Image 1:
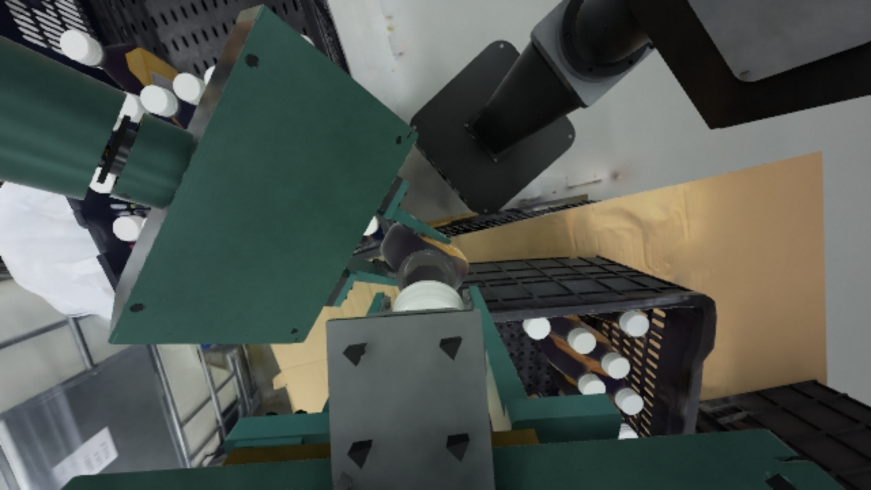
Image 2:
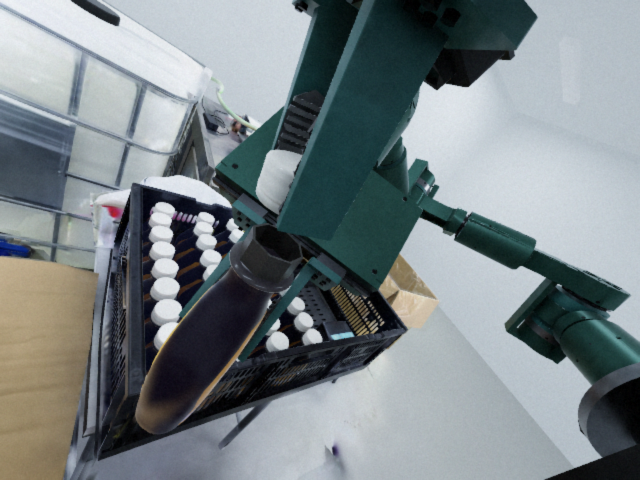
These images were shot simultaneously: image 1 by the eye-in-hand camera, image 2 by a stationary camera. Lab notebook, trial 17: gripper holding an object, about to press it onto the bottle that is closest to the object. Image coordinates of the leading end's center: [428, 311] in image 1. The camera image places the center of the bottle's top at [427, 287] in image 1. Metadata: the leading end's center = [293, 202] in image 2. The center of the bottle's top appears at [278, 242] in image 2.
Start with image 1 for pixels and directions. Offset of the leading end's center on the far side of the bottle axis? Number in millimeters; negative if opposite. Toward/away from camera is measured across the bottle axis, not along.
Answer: 5
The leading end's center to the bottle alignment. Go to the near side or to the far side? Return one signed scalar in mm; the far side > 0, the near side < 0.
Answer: -5
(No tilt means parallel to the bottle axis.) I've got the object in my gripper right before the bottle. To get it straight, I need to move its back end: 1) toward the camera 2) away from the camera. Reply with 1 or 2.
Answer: 1
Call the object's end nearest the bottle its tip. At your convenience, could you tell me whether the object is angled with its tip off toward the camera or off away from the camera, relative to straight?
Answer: Toward
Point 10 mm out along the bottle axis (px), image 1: [427, 292]
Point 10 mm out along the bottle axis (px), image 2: [288, 228]
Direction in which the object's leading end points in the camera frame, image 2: [-0.38, 0.78, 0.49]
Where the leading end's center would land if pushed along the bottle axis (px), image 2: [269, 238]
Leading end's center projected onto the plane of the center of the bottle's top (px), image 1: [427, 296]
